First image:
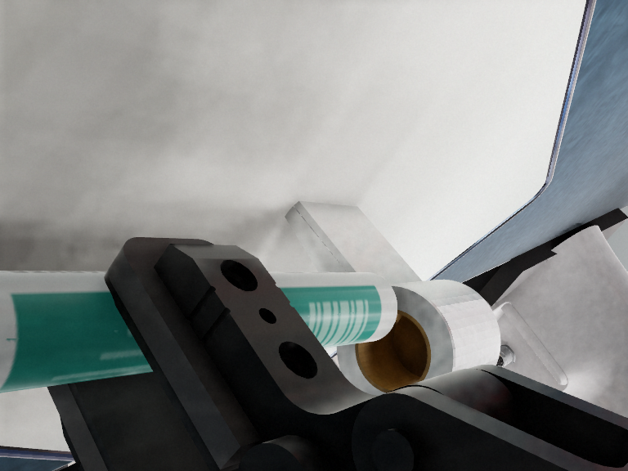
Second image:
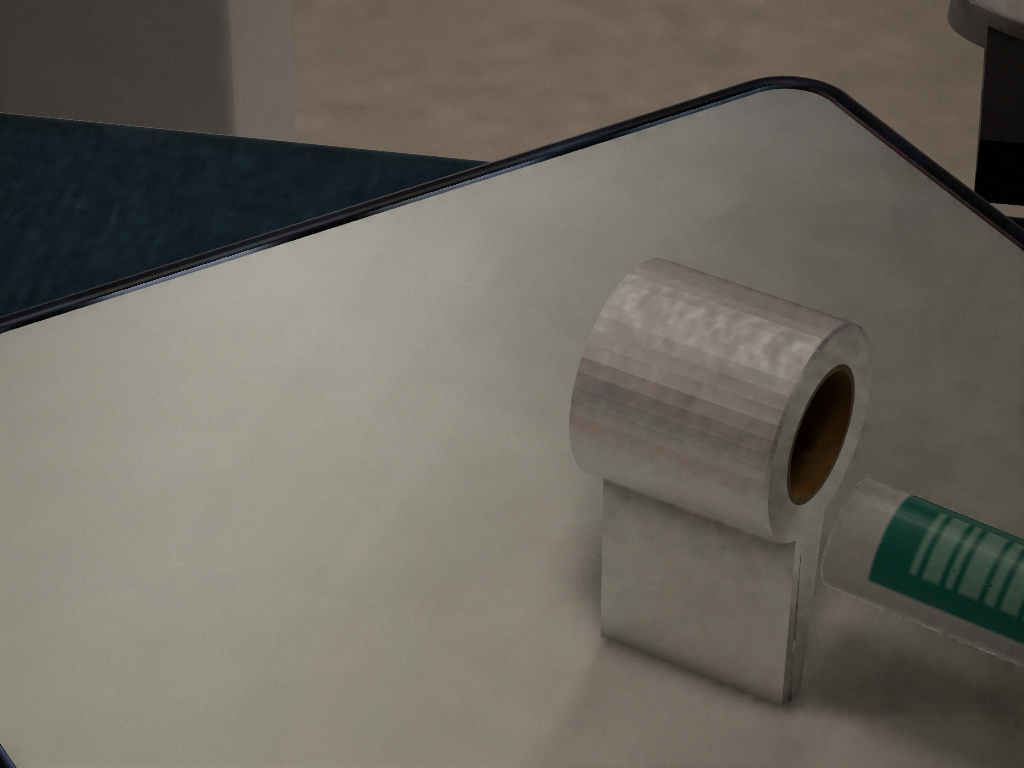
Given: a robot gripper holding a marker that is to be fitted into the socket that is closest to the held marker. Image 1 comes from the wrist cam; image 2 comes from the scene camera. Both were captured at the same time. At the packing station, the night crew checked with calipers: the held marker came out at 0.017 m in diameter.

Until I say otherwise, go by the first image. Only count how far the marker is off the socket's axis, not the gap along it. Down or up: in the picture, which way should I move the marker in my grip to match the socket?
down
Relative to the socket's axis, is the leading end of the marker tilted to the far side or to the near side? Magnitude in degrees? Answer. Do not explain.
near side, 3°
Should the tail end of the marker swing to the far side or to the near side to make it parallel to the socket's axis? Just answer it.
near side
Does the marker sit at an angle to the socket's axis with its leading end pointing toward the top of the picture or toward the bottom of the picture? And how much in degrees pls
down, 3°
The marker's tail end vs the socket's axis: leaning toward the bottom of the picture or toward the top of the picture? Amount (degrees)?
up, 3°
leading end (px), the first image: (368, 306)
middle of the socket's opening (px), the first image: (391, 351)
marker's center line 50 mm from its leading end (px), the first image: (223, 316)
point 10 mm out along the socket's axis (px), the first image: (372, 356)
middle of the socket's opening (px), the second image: (821, 434)
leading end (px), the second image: (845, 530)
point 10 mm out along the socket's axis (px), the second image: (882, 456)
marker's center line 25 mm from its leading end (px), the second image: (1003, 594)
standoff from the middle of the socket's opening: 8 mm
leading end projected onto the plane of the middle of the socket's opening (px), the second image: (796, 512)
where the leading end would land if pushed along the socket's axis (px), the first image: (384, 304)
